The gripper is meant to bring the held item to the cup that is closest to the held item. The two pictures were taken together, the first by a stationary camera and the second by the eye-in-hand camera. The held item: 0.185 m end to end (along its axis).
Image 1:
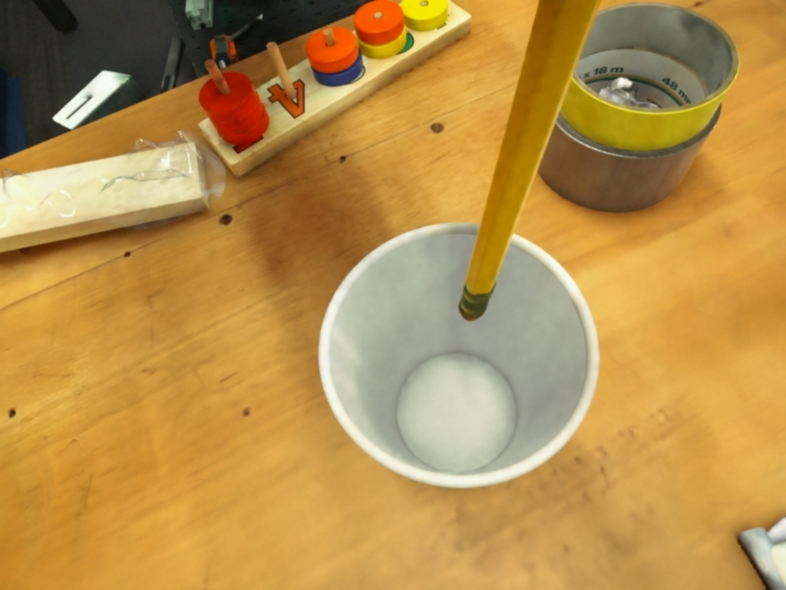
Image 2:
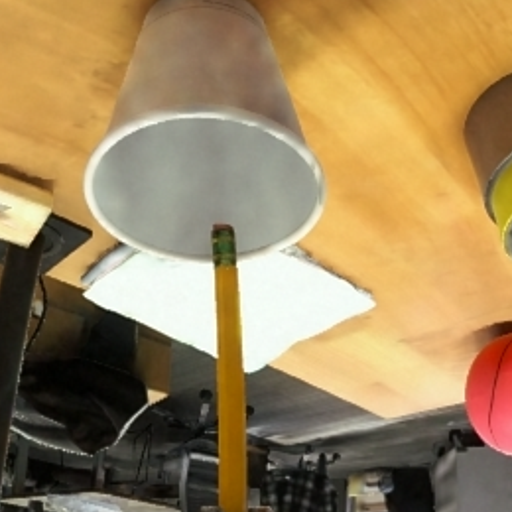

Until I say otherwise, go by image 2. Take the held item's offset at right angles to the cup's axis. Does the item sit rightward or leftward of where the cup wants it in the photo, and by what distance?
Rightward, 6.7 mm

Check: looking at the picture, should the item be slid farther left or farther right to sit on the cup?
Farther left

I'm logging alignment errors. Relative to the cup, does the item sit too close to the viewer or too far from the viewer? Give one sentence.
It sits too far from the viewer.

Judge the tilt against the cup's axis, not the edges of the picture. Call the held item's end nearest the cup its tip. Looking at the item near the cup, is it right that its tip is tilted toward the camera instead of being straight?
Yes

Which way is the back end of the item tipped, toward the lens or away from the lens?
Away from the lens

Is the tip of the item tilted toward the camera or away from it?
toward

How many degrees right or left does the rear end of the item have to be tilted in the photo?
4° left.
